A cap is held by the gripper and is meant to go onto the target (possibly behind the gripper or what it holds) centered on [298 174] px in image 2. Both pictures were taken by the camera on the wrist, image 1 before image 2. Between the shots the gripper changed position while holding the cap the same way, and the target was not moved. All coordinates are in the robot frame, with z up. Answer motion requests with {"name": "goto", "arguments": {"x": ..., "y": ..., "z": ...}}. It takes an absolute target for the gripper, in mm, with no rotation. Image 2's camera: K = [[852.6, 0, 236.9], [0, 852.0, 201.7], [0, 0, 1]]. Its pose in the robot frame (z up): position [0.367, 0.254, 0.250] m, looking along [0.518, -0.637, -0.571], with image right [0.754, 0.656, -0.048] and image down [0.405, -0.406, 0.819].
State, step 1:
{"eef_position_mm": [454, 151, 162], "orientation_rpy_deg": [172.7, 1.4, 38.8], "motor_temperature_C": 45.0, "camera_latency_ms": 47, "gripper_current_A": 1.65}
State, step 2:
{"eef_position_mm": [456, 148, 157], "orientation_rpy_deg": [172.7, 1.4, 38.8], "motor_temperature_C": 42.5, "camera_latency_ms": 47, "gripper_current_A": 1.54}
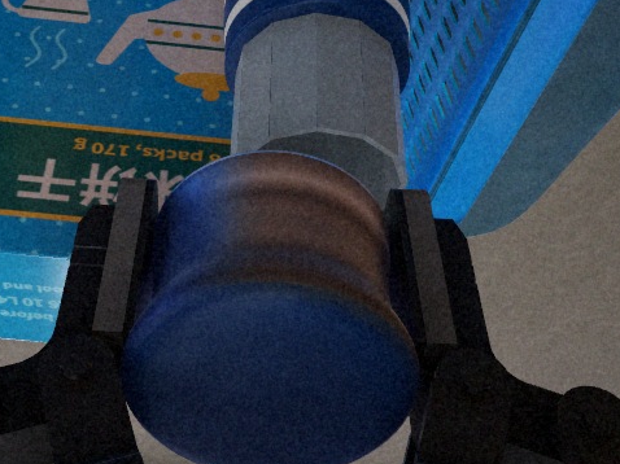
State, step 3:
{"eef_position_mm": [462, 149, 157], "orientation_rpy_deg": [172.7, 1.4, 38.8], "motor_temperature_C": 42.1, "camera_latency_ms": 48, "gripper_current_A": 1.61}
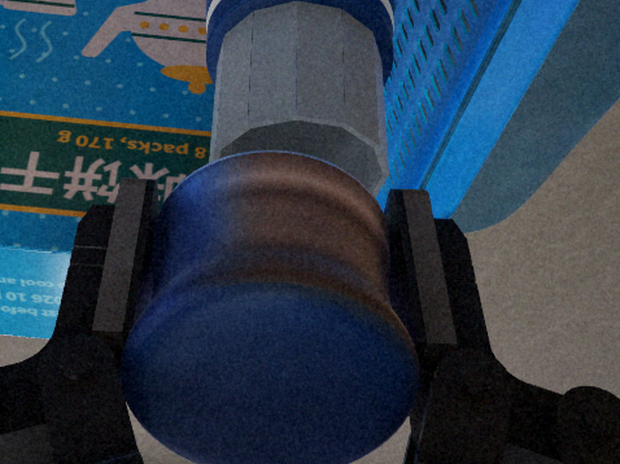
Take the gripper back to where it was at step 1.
{"name": "goto", "arguments": {"x": 454, "y": 151, "z": 162}}
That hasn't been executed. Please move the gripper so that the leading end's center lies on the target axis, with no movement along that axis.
{"name": "goto", "arguments": {"x": 473, "y": 146, "z": 157}}
